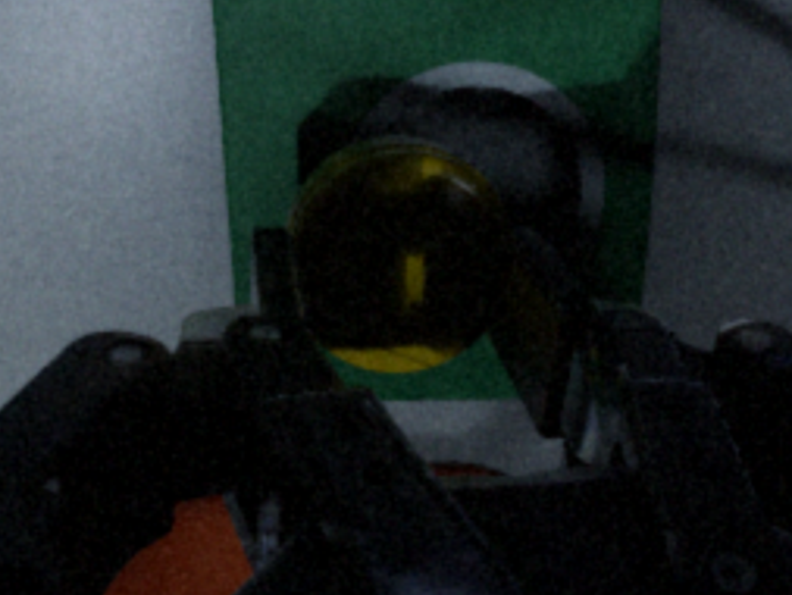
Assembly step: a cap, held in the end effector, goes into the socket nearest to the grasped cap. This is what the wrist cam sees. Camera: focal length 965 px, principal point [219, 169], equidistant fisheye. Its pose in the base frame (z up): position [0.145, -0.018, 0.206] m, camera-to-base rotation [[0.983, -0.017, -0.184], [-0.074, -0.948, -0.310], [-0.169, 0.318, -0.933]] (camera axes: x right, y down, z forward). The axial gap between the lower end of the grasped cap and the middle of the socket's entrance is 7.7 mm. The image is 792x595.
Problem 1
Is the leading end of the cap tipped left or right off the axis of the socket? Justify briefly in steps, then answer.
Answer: Leading end at [392, 242]
10 mm back along its center line: [400, 259]
If it were straight, that would be at [392, 264]
The difference has a component of 8.6 px right
At about 5.73 px/mm, that's 8.6 / 5.73 = 1.5 mm
Its tail end leans asin(1.5 / 10) = 9° that way, so its leading end points left
Answer: Left
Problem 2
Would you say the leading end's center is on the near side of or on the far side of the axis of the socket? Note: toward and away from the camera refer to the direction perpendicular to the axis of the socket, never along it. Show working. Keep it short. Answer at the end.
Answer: Leading end at [392, 242], socket at [474, 193]
Gap along the axis ≈ 7.7 mm
Pushed straight in, it lands at [392, 226]
Its miss has a component of 24.0 px to the far side
Scale that way ≈ 4.93 px/mm
Offset = 24.0 / 4.93 = 4.9 mm
Answer: Far side
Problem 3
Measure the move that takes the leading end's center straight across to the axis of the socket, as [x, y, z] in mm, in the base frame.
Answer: [15.6, 6.5, 0.0]
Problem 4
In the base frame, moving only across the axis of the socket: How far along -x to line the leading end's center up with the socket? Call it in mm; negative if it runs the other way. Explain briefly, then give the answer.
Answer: Move right ≈ 16.2 mm, along [0.99, 0.10, 0.00]
Move to the far side ≈ -4.9 mm, along [0.10, -0.99, 0.00]
x: 16.2 × 0.99 + -4.9 × 0.1 = 15.5 mm
Answer: -15.5
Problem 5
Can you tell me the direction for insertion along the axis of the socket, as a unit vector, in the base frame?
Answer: [0.00, 0.00, -1.00]
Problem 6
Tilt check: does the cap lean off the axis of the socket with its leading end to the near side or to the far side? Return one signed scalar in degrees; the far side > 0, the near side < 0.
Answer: 4
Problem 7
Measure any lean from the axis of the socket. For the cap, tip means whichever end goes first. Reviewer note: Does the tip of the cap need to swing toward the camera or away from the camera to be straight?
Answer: The tip needs to swing 4° toward the camera.
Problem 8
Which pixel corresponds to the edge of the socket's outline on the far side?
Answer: [482, 292]
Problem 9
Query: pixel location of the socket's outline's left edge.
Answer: [365, 205]
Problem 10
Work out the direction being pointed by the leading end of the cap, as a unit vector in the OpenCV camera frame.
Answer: [0.03, -0.23, 0.97]
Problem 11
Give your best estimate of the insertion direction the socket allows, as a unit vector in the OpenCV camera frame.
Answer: [0.17, -0.32, 0.93]
